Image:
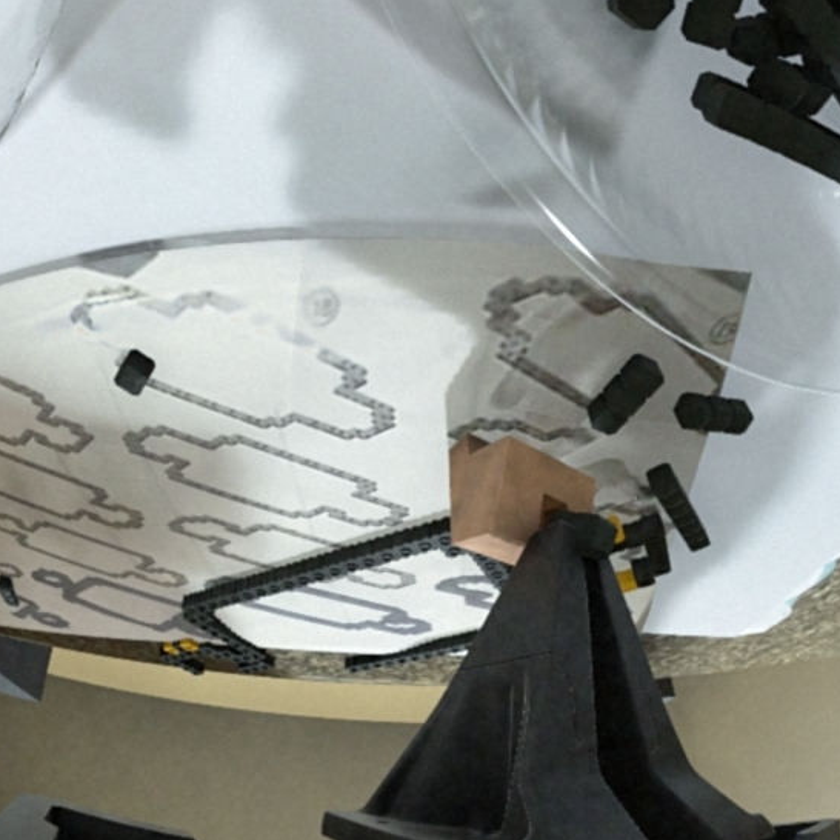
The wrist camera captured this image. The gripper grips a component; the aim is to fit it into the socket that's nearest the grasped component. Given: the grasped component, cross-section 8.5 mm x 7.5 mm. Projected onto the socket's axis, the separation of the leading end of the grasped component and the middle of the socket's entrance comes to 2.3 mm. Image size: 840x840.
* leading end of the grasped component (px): [558, 532]
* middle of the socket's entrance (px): [555, 518]
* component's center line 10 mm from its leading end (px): [588, 536]
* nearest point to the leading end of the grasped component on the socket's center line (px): [561, 516]
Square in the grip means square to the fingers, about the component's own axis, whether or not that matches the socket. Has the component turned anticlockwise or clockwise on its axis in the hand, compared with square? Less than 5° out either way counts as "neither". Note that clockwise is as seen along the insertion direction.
neither
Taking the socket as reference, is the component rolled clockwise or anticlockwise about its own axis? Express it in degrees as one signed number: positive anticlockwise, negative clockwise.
-3
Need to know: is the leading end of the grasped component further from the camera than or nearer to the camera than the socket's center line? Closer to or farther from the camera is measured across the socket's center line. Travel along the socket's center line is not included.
nearer
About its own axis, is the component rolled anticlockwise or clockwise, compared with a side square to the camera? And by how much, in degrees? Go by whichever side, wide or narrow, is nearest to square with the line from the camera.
15° clockwise
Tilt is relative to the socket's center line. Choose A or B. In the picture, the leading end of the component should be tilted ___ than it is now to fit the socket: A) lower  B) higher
A
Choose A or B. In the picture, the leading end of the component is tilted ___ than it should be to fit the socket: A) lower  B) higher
B
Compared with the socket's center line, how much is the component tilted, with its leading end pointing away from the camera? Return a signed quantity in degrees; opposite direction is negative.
4
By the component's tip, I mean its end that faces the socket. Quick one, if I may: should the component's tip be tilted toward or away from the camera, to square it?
Toward
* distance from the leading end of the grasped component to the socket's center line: 4 mm
